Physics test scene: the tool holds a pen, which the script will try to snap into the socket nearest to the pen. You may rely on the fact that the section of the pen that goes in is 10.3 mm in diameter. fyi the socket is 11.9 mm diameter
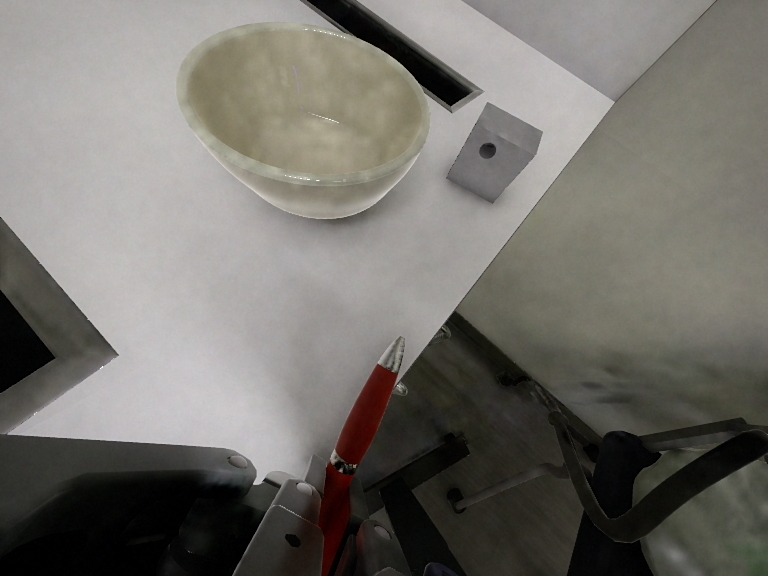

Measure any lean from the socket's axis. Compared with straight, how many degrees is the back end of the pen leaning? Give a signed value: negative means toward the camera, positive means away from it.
+12°
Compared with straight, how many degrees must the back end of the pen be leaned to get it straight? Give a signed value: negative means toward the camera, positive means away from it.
-12°
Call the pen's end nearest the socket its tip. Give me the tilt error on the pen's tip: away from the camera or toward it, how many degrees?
Toward the camera, 12°
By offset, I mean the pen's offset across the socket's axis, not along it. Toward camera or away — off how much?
6 mm toward the camera.
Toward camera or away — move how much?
6 mm away from the camera.
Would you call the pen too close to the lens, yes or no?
Yes
